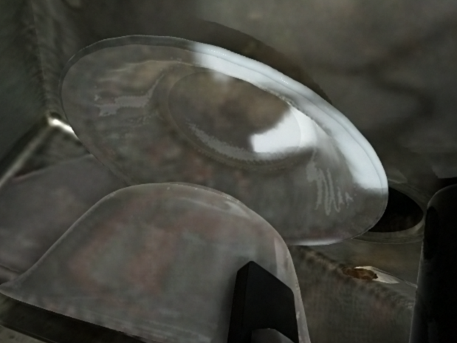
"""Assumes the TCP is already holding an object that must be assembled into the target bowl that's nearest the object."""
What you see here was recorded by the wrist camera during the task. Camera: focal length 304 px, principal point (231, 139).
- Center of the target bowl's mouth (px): (209, 177)
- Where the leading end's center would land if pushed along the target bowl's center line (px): (210, 186)
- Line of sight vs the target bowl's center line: 64.9°
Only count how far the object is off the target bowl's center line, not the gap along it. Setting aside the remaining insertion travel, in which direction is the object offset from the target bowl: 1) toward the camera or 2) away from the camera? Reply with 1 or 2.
2
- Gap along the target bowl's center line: 13.2 mm
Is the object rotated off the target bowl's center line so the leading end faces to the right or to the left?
Left
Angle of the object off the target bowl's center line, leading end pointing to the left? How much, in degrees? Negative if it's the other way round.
6.5
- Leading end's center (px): (202, 205)
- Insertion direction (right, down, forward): [0.32, -0.77, 0.55]
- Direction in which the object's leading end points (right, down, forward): [0.22, -0.82, 0.53]
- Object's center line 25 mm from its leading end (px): (189, 248)
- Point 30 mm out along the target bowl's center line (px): (189, 225)
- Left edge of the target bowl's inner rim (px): (72, 118)
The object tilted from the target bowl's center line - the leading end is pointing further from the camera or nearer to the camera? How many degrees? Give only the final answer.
1.0° nearer
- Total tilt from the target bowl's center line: 6.6°
